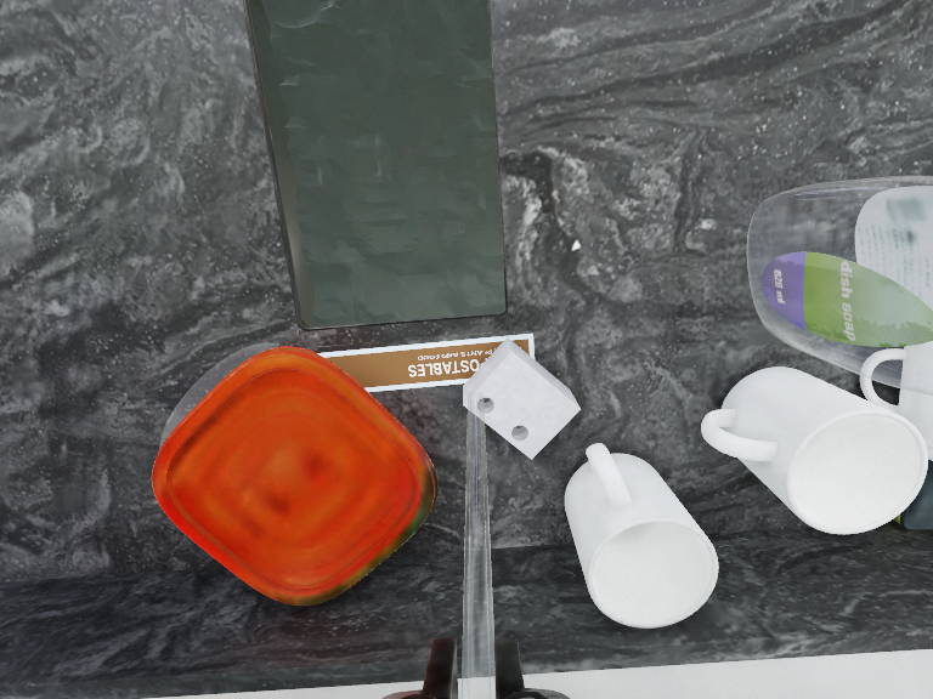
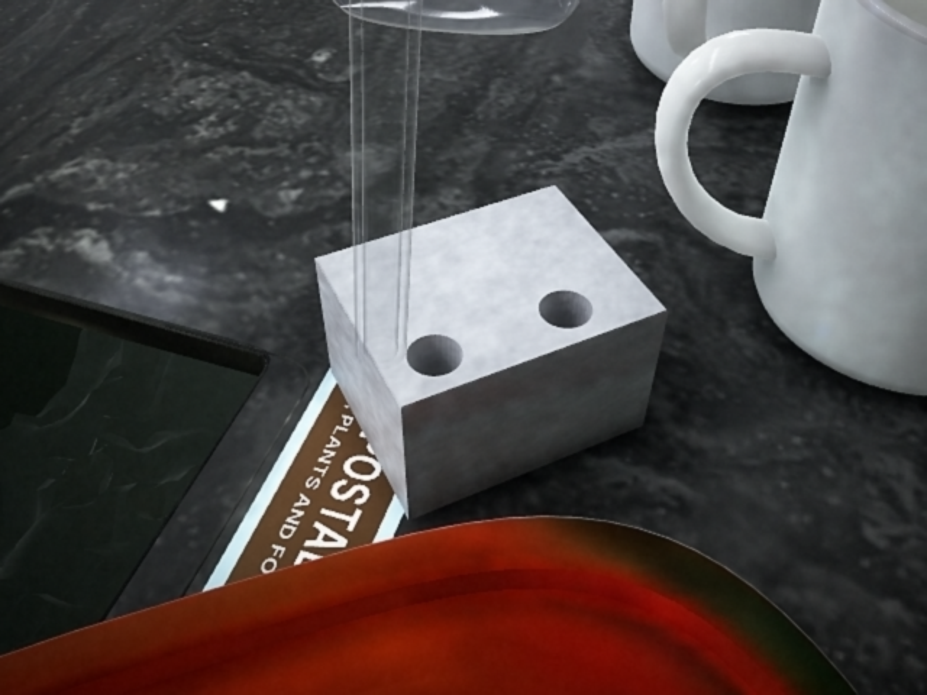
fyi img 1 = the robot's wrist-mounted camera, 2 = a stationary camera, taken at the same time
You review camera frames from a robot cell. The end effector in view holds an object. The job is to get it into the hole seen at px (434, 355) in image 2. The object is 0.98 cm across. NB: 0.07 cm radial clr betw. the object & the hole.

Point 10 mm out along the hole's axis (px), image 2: x=433, y=319

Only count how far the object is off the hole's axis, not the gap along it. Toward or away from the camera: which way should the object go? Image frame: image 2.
Away from the camera

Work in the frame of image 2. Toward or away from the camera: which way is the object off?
Toward the camera
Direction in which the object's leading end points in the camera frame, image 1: [0.01, -0.34, 0.94]
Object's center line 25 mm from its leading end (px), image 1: x=475, y=413

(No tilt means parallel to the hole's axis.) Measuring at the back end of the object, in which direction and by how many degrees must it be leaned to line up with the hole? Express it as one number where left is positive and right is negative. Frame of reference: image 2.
+4°
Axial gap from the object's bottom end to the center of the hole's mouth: 4.3 mm
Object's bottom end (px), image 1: x=475, y=395
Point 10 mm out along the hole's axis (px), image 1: x=486, y=411
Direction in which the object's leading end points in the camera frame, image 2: [-0.07, 0.65, 0.76]
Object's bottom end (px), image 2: x=380, y=349
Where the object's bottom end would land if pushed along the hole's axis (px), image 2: x=381, y=364
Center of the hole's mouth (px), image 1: x=485, y=405

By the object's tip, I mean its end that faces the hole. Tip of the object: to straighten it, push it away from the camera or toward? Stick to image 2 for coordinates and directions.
Toward

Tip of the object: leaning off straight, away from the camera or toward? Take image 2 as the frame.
Away
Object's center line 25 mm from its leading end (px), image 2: x=382, y=256
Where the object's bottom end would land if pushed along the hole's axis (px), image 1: x=475, y=393
